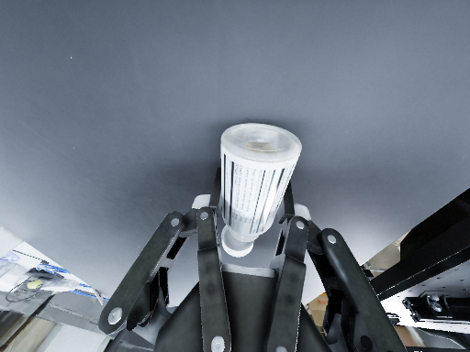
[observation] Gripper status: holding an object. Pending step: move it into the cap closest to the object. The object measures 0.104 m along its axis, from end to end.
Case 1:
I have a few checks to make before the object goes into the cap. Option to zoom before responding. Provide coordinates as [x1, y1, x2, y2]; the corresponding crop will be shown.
[170, 100, 350, 280]
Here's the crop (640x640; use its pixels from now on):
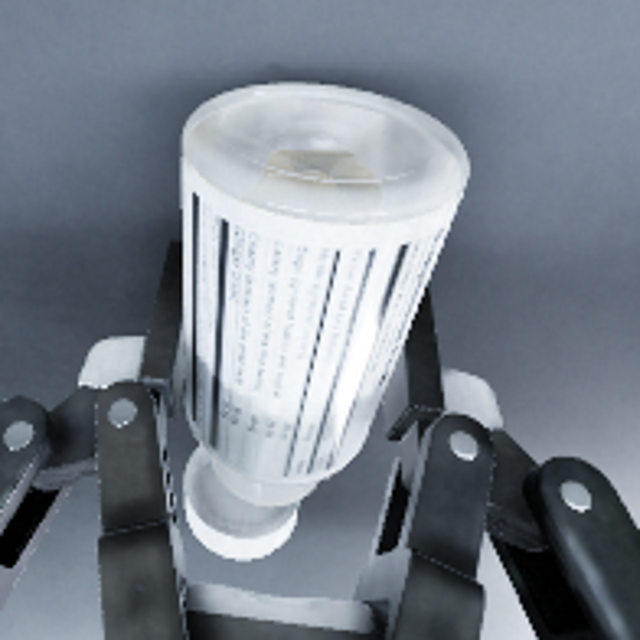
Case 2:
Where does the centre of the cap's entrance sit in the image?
(243, 479)
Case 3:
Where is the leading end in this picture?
(267, 450)
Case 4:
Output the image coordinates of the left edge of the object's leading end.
(211, 440)
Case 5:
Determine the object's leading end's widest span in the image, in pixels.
115 px
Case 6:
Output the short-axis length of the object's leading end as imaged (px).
102 px
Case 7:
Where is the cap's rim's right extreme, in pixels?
(294, 488)
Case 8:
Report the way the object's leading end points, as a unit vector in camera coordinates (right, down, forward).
[-0.05, 0.77, 0.63]
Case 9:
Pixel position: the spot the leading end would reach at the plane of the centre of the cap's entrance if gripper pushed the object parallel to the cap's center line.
(260, 490)
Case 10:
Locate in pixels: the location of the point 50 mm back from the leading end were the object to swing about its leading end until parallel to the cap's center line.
(286, 329)
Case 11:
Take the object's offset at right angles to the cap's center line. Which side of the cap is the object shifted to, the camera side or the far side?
The camera side, 3 mm.
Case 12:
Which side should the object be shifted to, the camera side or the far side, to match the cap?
The far side, 3 mm.
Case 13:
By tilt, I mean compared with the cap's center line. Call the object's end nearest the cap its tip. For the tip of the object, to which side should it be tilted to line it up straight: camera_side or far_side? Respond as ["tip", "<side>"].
["tip", "camera_side"]
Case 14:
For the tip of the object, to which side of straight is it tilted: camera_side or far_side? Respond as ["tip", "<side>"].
["tip", "far_side"]
